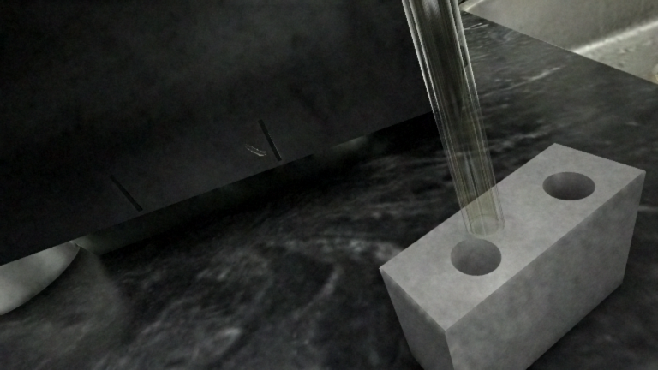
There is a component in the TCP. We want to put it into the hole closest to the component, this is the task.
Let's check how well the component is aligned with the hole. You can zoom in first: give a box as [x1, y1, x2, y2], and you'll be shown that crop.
[370, 70, 610, 310]
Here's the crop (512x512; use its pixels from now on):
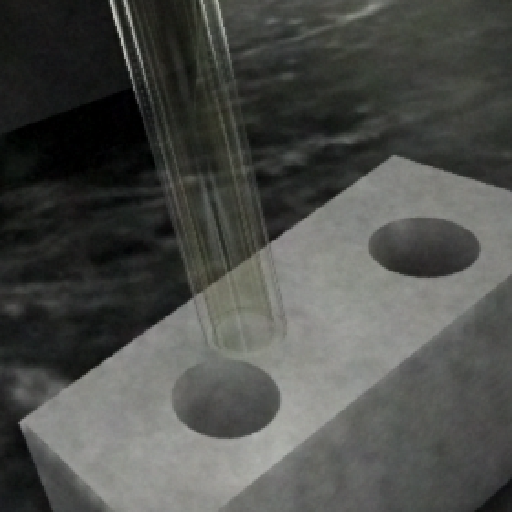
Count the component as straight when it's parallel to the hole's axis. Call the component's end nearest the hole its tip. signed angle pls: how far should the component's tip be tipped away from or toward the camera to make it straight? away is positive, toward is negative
+5°
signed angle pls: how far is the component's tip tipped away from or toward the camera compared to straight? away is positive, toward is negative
-5°
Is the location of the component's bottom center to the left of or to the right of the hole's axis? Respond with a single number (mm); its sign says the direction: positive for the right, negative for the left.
+3.3
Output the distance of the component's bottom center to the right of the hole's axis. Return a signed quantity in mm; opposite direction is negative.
+3.3
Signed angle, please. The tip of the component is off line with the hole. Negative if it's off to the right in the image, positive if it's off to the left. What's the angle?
-5°
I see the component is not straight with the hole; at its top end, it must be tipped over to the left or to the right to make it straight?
It must be tipped to the right.
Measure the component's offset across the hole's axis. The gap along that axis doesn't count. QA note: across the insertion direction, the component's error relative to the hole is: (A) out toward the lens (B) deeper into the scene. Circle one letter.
B
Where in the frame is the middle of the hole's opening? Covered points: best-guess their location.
(224, 396)
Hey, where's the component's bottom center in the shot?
(245, 332)
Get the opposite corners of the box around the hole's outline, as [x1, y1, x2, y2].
[170, 359, 280, 438]
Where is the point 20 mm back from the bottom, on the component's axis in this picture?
(211, 198)
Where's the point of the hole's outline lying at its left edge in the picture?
(170, 399)
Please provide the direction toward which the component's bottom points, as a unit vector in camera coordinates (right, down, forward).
[0.38, 0.81, 0.45]
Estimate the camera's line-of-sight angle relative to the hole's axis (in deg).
40°
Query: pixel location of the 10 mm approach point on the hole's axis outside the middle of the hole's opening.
(215, 339)
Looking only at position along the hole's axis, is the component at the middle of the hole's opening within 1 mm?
No
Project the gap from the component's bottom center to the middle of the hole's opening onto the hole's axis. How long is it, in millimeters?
3.5 mm
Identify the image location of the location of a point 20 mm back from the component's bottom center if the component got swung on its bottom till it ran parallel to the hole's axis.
(230, 204)
